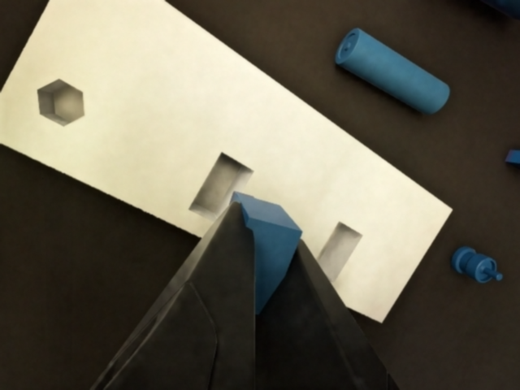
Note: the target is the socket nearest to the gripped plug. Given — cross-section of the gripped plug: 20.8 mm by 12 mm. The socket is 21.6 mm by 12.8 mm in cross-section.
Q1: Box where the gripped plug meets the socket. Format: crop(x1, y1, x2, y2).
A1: crop(130, 120, 320, 310)
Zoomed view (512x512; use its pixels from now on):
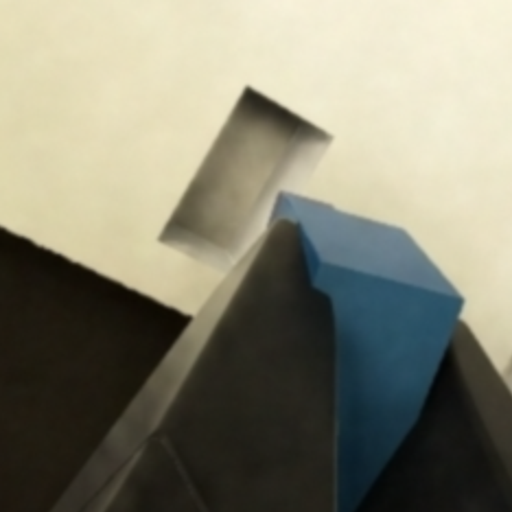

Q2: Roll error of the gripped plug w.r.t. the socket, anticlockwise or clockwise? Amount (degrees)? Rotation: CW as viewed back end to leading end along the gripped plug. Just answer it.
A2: Anticlockwise, 13°

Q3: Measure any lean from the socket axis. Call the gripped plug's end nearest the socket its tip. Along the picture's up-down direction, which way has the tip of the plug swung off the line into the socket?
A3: Upward

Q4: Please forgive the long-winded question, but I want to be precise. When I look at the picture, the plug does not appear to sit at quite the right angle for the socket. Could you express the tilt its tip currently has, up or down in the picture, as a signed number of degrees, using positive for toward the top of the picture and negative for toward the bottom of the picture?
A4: +4°

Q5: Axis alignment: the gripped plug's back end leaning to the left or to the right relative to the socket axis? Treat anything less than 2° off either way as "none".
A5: Left

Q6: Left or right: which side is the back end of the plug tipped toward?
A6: Left

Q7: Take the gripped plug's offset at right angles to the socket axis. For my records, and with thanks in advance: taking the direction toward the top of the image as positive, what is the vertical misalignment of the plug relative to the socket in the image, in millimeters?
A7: -4.7 mm

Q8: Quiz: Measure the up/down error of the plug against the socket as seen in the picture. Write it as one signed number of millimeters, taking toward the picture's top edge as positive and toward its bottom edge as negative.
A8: -4.7 mm
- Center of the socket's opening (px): (246, 187)
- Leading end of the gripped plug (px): (289, 272)
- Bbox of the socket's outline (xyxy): [156, 85, 334, 285]
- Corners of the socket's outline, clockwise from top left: (246, 85), (334, 136), (247, 285), (156, 240)
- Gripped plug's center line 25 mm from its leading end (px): (343, 391)
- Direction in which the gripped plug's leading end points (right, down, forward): [-0.23, -0.30, 0.93]

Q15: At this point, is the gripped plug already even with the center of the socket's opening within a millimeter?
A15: No
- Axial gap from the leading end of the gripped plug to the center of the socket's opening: 20.2 mm
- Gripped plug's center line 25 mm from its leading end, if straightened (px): (362, 367)
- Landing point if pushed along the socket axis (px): (252, 224)
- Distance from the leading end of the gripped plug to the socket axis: 4.7 mm
